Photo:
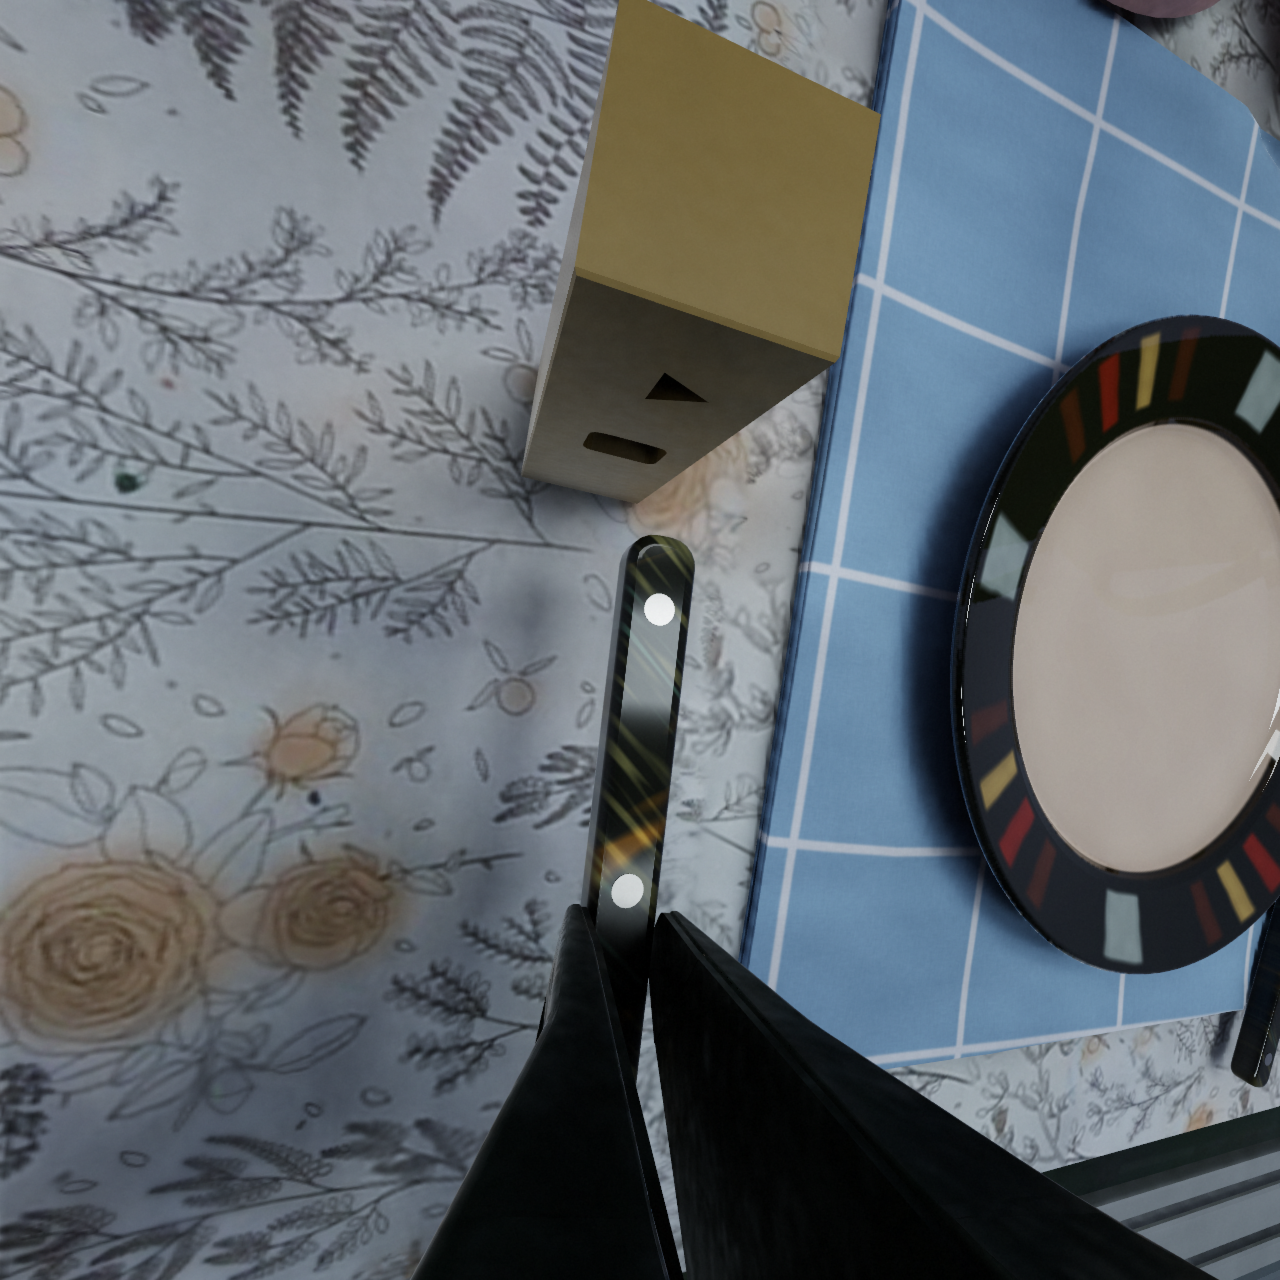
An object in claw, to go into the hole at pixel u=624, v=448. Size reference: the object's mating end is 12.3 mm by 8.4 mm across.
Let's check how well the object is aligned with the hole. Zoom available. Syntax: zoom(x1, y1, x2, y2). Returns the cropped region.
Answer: zoom(480, 390, 970, 880)
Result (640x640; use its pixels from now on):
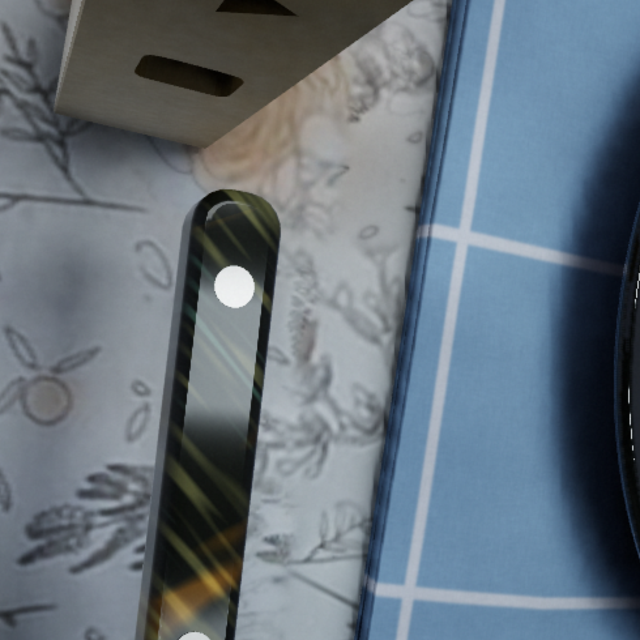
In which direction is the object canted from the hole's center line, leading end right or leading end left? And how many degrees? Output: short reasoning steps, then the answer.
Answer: Leading end at [234, 195]
50 mm back along its center line: [192, 570]
If it were straight, that would be at [173, 558]
The difference has a component of 18.4 px right
At about 7.53 px/mm, that's 18.4 / 7.53 = 2.4 mm
Its back end leans asin(2.4 / 50) = 3° that way, so its leading end points left
=> left, 3°
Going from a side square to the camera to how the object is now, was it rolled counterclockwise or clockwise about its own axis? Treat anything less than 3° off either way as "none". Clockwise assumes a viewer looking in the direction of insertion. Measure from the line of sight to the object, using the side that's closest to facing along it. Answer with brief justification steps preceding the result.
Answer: Across its leading end, its midline runs from [202, 188] to [266, 201]
Square to the camera, that would run from [200, 191] to [269, 198]
So it's rolled about 18° clockwise
=> clockwise
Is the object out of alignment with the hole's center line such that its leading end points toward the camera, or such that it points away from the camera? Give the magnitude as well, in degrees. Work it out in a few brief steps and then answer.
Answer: If it were straight, the object would be seen about 80° from end-on
It's seen about 75° from end-on
Its back end leans 80 - 75 = 5° toward the camera, so its leading end points away from the camera
=> away, 5°
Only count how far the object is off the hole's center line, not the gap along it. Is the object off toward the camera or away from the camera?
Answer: toward the camera
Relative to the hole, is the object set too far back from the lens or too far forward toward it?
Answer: Too far forward toward the lens, 6.8 mm.
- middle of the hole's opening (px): [188, 76]
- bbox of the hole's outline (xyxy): [131, 51, 248, 98]
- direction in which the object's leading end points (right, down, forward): [0.11, -0.99, 0.09]
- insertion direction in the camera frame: [0.17, -0.99, 0.00]
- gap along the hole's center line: 16.8 mm
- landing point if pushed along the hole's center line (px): [255, 72]
